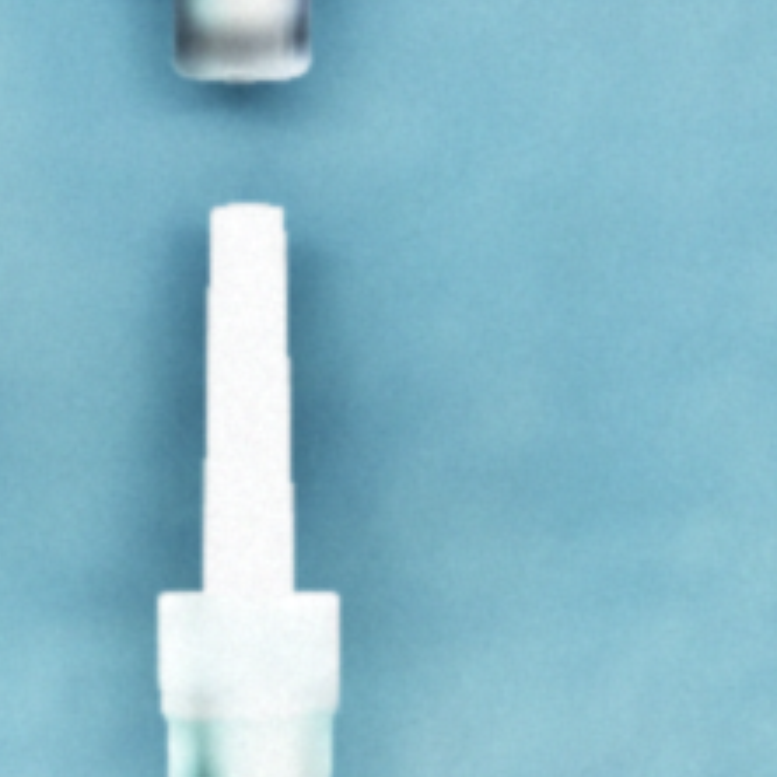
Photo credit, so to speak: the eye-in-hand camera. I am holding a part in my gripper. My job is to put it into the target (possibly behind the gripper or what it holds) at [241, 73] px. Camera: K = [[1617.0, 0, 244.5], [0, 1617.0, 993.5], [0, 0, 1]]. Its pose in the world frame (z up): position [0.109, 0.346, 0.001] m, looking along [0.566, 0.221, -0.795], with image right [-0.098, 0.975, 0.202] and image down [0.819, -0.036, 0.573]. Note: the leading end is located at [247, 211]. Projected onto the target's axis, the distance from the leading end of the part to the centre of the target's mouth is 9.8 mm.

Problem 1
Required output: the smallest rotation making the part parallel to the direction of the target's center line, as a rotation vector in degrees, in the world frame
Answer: [-2, 19, 4]
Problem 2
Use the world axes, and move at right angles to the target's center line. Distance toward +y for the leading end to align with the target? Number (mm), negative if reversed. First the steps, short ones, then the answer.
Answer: Move to the right ≈ -0.5 mm, along [-0.10, 0.97, 0.20]
Move away from the viewer ≈ 1.9 mm, along [-0.02, 0.20, -0.98]
y: -0.5 × 0.97 + 1.9 × 0.2 = -0.1 mm
So: -0.1
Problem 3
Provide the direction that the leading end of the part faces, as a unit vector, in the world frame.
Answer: [-0.94, -0.03, -0.33]
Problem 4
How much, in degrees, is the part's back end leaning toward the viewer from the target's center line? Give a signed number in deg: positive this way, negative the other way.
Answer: 20
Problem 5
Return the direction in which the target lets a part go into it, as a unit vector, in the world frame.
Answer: [-1.00, -0.10, 0.00]
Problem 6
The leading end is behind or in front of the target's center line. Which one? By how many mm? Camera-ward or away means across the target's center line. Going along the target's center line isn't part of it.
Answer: Hard to tell from this view: probably between 5.0 mm in front and 5.0 mm behind. I'd look again from closer, or from another side.
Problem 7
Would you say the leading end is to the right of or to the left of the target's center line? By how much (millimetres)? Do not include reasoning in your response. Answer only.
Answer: 0.5 mm right
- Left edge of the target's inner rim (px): [182, 73]
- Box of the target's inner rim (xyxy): [183, 66, 299, 80]
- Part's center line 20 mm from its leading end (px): [247, 465]
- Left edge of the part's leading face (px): [210, 211]
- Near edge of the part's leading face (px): [247, 204]
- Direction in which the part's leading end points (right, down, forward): [0.00, -0.96, -0.27]
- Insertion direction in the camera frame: [0.00, -0.81, -0.58]
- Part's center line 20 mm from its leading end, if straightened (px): [246, 454]
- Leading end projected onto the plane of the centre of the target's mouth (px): [247, 76]
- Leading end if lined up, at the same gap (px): [241, 207]
